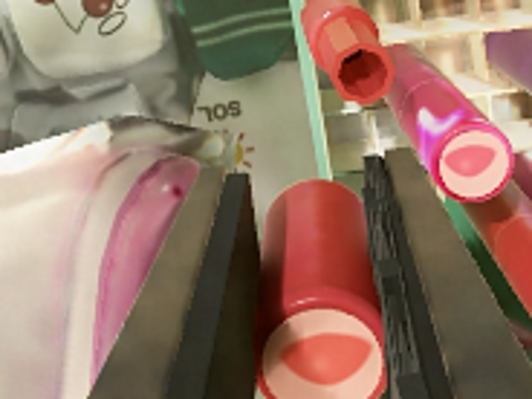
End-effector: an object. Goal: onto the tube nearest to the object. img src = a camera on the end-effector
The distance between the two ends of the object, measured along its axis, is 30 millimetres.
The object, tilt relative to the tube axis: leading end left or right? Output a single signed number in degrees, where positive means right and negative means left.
4

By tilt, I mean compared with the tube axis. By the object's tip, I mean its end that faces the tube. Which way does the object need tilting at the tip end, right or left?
Left

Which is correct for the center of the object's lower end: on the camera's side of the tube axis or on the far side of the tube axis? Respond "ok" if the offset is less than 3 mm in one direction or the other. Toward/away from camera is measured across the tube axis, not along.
far side

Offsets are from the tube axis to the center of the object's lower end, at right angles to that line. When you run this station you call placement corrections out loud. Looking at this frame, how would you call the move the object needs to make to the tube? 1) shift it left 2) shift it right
2

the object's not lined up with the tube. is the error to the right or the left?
to the left

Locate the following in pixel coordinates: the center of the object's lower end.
(317, 227)

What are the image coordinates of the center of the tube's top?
(363, 73)

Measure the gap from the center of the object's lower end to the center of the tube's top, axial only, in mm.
26.4 mm

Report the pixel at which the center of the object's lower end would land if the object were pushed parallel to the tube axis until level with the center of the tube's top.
(305, 160)
